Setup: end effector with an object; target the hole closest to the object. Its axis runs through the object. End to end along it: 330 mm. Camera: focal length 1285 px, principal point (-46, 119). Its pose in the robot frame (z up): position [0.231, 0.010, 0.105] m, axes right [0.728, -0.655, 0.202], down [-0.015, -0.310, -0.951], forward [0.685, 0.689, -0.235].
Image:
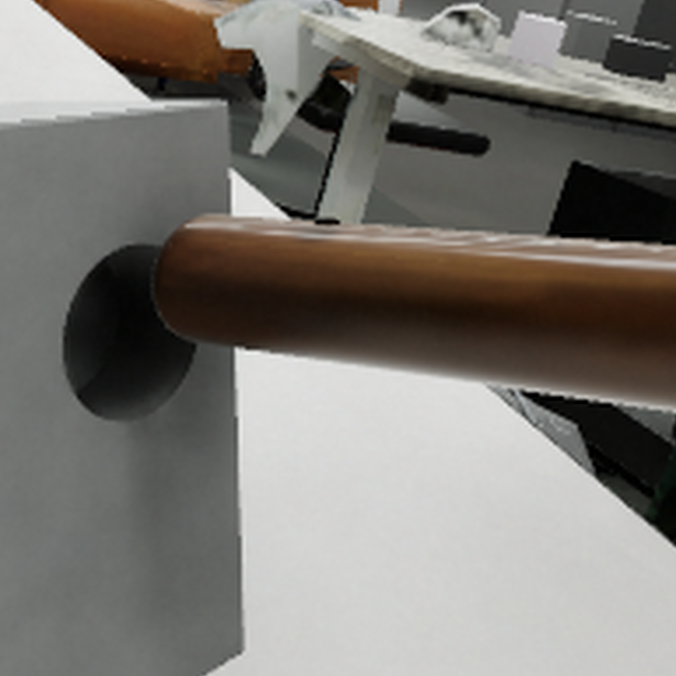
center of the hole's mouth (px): (135, 332)
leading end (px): (186, 275)
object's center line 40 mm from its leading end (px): (617, 323)
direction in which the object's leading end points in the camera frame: [-0.73, -0.01, 0.69]
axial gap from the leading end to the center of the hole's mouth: 2.3 mm
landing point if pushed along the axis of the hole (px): (167, 273)
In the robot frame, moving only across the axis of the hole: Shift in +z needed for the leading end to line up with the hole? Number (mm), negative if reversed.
-5.1
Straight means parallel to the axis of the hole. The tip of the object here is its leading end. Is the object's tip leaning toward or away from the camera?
It's leaning toward the camera.
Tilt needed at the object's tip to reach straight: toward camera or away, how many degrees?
Away, 3°
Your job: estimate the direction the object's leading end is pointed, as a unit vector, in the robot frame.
[-0.06, 0.95, -0.30]
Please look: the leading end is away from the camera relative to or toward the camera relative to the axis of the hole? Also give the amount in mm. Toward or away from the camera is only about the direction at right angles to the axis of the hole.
away, 4.1 mm
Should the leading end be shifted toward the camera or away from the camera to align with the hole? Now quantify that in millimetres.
toward, 4.1 mm
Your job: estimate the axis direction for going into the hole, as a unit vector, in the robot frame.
[0.00, 0.95, -0.30]
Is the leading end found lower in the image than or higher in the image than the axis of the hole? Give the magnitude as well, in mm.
higher, 6.3 mm
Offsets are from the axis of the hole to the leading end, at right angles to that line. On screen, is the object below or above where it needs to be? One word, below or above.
above
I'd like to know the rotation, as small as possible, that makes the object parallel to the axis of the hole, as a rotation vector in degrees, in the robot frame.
[0, -1, -3]
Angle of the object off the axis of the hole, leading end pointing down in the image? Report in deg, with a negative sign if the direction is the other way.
1
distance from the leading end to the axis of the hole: 7.5 mm
